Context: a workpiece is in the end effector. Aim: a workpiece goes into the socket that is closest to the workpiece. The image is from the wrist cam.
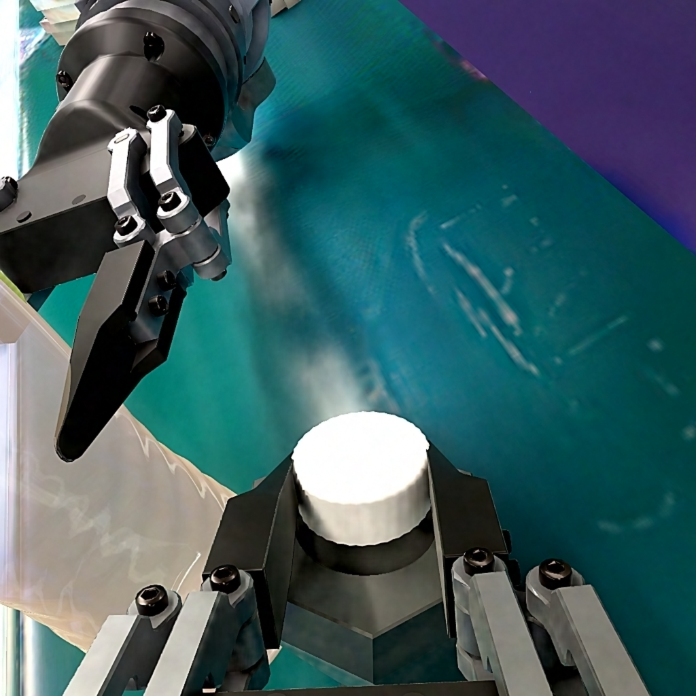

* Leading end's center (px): [365, 494]
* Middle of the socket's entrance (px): [365, 520]
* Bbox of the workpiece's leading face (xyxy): [298, 451, 433, 546]
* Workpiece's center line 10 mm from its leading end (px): [361, 466]
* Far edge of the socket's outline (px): [364, 474]
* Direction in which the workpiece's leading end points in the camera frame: [0.11, 0.85, 0.51]
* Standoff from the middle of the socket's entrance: 7.5 mm
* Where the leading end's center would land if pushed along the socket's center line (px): [365, 515]
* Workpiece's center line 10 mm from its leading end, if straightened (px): [364, 465]

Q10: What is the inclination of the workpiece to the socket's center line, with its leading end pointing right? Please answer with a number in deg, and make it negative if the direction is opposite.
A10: 5

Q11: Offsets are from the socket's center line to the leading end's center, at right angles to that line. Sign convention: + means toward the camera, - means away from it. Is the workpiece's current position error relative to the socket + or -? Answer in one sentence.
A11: The error is -.

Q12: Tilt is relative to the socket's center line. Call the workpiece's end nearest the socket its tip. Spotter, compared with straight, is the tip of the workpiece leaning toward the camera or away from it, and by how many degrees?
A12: Away from the camera, 2°

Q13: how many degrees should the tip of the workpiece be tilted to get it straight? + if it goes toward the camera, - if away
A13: +2°

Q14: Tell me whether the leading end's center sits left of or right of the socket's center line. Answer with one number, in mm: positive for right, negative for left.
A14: 0.1

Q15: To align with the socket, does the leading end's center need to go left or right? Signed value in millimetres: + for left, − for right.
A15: 0.1
